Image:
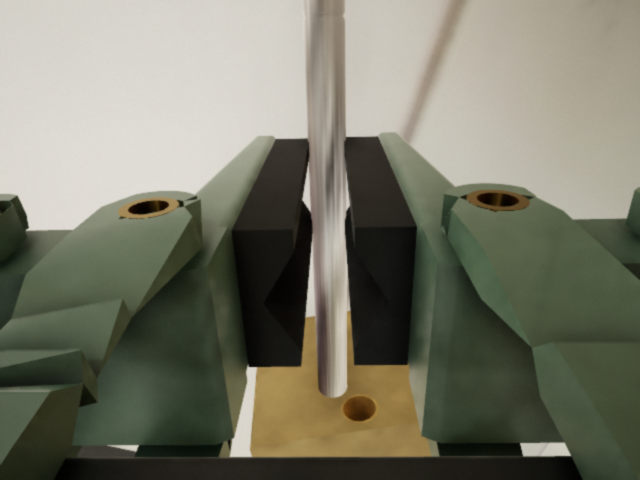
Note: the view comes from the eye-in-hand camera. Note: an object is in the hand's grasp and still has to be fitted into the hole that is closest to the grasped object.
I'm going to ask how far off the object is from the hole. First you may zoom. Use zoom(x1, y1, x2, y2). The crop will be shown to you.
zoom(250, 300, 410, 460)
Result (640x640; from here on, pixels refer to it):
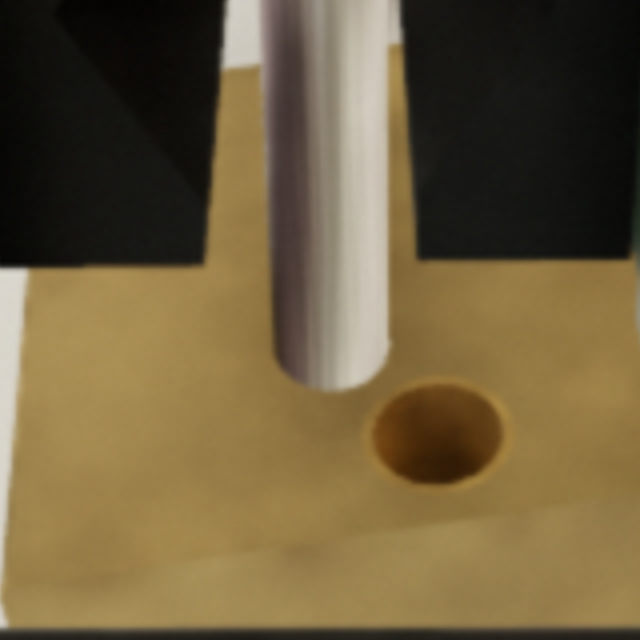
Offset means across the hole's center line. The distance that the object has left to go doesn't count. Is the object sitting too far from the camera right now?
Yes
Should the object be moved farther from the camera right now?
No
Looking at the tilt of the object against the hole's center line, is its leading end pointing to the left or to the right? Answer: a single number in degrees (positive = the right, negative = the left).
-5
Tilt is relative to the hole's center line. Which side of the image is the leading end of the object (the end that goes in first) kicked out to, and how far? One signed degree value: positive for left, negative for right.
5°
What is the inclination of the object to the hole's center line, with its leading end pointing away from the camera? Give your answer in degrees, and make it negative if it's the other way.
+1
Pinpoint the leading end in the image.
(330, 350)
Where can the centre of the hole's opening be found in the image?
(437, 433)
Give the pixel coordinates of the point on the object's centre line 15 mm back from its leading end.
(326, 183)
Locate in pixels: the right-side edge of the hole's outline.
(502, 424)
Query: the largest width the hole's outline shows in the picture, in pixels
131
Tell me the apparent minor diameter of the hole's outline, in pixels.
100
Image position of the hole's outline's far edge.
(429, 384)
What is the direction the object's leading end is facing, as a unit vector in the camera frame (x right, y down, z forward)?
[0.03, 0.90, 0.44]
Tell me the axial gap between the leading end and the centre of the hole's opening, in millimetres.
7.7
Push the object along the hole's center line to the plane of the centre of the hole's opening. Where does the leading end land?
(342, 430)
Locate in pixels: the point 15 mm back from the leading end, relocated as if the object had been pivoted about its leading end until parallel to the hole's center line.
(305, 183)
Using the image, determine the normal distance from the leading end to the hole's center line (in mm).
7.0
